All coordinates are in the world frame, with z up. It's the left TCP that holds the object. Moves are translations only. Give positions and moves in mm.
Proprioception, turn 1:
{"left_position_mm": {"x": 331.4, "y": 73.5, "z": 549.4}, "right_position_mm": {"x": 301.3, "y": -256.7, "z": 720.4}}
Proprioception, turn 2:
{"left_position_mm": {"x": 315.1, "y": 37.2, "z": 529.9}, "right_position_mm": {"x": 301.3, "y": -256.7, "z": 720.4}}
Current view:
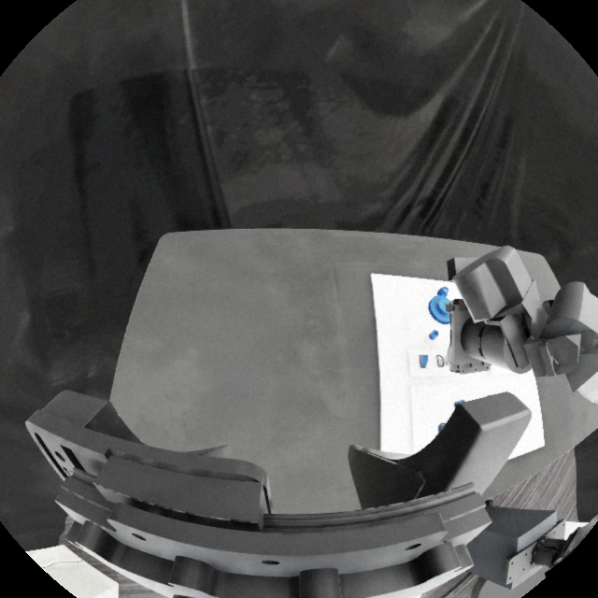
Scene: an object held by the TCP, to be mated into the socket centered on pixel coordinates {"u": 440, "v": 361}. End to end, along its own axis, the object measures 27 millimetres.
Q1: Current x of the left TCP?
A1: 315.1
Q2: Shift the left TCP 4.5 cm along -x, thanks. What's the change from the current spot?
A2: {"x": -45.0, "y": 0.0, "z": 0.0}
